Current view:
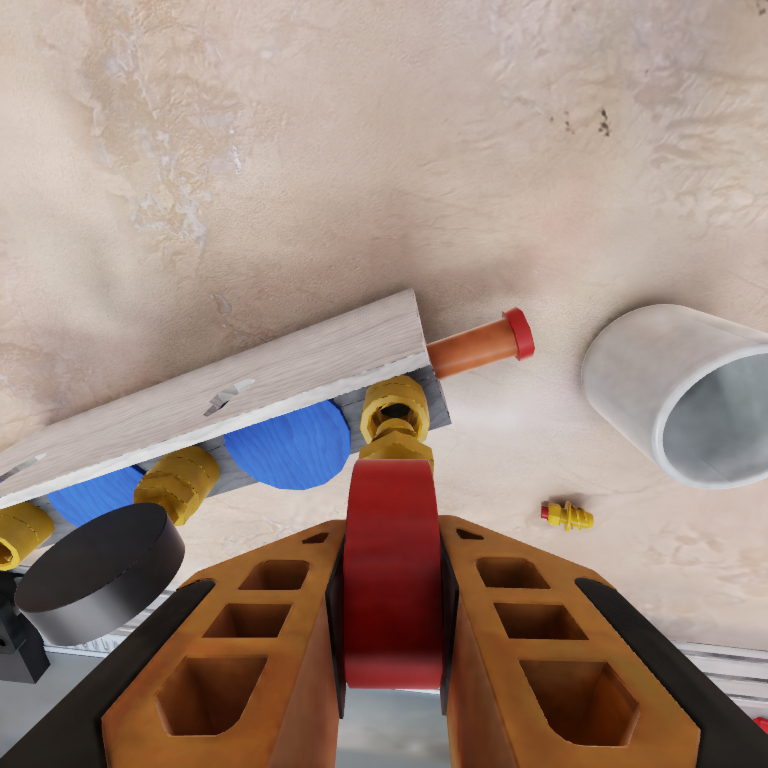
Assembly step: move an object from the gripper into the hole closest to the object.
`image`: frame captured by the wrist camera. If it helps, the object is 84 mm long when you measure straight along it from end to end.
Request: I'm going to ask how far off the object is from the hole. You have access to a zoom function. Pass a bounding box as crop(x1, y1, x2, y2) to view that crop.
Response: crop(310, 310, 500, 500)
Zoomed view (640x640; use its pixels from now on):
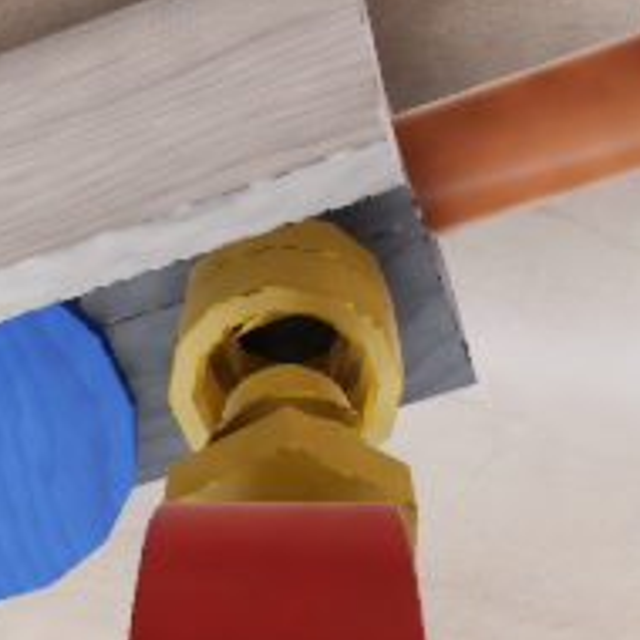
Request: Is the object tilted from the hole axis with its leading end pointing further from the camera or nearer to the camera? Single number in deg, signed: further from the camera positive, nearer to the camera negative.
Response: 1
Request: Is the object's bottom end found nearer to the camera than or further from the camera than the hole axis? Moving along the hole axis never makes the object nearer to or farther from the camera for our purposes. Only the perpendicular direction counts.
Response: nearer
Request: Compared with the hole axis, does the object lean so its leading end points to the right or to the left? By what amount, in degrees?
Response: 1° left
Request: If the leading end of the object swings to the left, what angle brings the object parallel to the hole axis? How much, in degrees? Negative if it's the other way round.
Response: -1
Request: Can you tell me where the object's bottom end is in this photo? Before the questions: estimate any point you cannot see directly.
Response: [287, 413]
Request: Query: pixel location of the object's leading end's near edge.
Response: [288, 358]
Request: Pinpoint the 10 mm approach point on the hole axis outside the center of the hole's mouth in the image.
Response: [284, 435]
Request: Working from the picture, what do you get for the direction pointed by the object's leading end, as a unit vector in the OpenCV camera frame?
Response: [0.02, -0.39, 0.92]
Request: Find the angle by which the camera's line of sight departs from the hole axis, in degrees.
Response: 31
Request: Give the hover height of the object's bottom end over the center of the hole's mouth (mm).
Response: 10
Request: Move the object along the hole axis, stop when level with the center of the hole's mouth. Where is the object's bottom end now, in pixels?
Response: [288, 372]
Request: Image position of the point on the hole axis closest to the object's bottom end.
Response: [284, 433]
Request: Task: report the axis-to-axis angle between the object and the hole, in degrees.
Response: 2
